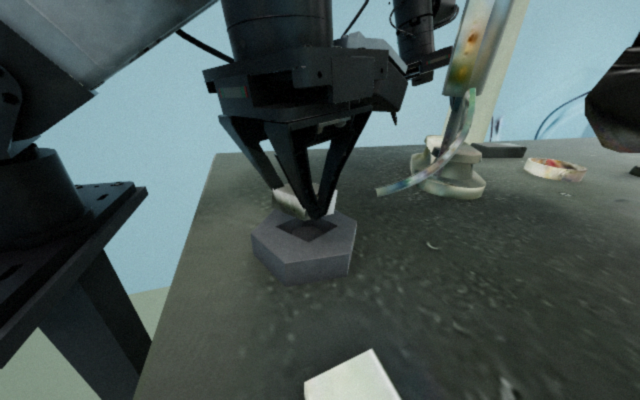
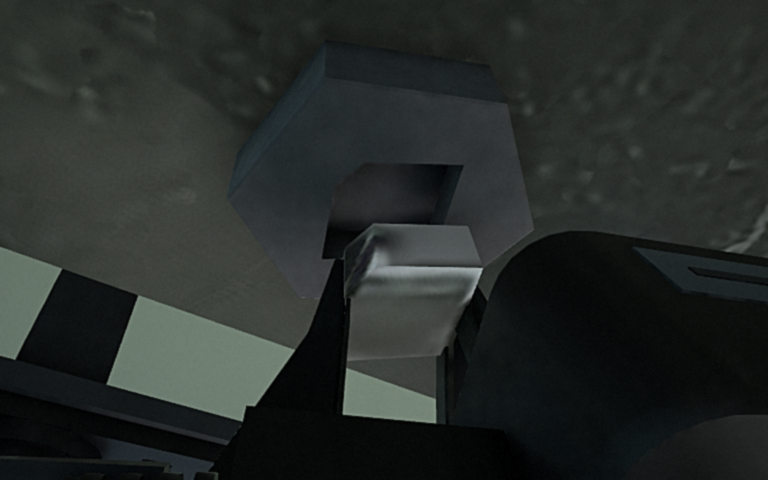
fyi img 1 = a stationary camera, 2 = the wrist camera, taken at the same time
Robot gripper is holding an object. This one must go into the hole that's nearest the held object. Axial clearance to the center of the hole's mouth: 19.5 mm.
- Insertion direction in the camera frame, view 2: [-0.06, -0.68, 0.73]
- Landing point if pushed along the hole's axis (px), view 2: x=391, y=232
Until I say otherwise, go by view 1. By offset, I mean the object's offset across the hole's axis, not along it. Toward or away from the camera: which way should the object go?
Away from the camera
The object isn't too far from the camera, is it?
No, it isn't.
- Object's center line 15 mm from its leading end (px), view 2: x=400, y=310
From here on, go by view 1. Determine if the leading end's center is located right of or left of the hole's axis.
Left
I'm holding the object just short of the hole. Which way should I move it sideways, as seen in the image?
Right.
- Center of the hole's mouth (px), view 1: x=307, y=226
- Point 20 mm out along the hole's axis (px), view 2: x=392, y=261
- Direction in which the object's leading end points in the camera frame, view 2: [-0.06, -0.53, 0.84]
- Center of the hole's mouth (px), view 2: x=387, y=215
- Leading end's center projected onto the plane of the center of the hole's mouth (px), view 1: x=303, y=230
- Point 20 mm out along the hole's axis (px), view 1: x=307, y=206
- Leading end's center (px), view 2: x=395, y=277
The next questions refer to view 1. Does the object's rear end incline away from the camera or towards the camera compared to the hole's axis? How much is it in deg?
8.6° away
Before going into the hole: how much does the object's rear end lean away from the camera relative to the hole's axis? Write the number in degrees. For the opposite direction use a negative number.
8.6
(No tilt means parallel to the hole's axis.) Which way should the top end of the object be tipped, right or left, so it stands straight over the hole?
It should be tipped left.
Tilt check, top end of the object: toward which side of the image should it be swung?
Left
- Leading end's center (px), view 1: x=303, y=210
